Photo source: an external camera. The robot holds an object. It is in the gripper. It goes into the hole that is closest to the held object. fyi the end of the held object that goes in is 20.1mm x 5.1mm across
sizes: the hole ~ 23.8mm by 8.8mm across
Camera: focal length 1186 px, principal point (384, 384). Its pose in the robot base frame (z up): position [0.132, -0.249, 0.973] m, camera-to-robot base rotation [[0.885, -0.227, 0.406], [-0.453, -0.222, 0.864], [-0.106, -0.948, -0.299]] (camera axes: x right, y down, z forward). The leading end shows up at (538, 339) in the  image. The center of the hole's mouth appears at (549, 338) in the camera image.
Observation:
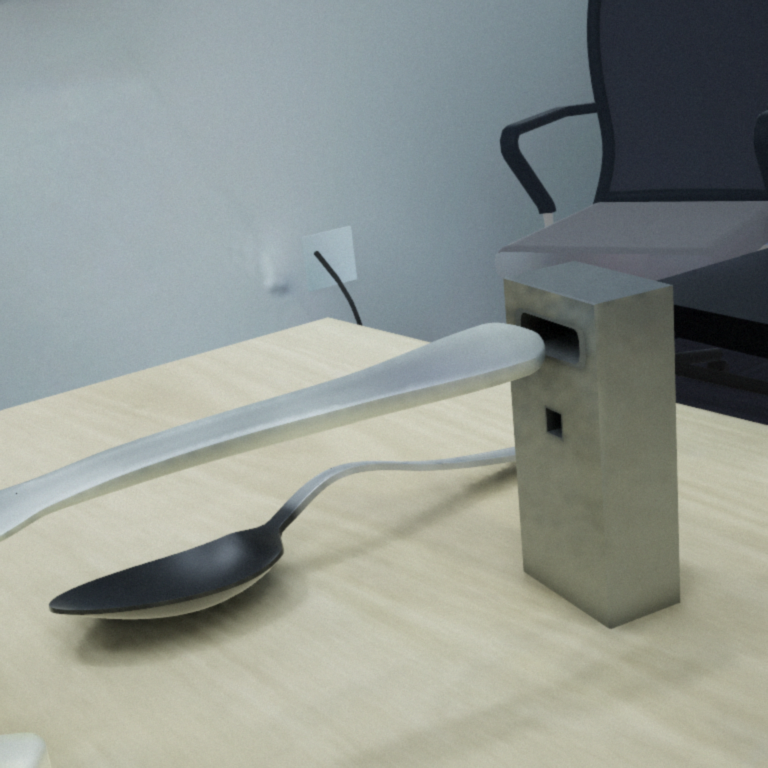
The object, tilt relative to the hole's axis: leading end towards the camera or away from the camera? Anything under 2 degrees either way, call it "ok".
ok

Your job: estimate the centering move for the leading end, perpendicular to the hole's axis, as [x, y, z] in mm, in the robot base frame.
[0.0, 0.3, -0.5]

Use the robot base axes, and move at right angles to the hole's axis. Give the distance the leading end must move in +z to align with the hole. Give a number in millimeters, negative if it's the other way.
-0.5

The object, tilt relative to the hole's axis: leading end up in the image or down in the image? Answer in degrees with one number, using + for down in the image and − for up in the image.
-3

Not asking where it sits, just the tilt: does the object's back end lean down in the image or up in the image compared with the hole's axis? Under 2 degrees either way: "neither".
Down

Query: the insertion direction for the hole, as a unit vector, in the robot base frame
[1.00, 0.00, 0.00]

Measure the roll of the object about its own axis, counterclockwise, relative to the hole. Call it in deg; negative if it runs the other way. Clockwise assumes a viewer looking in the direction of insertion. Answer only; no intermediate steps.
-14

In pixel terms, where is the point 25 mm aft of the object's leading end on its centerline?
(445, 368)

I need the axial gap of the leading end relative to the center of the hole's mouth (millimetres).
3.2

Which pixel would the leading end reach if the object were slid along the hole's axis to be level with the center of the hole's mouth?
(549, 336)

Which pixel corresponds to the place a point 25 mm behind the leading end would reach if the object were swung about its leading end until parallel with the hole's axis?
(445, 363)
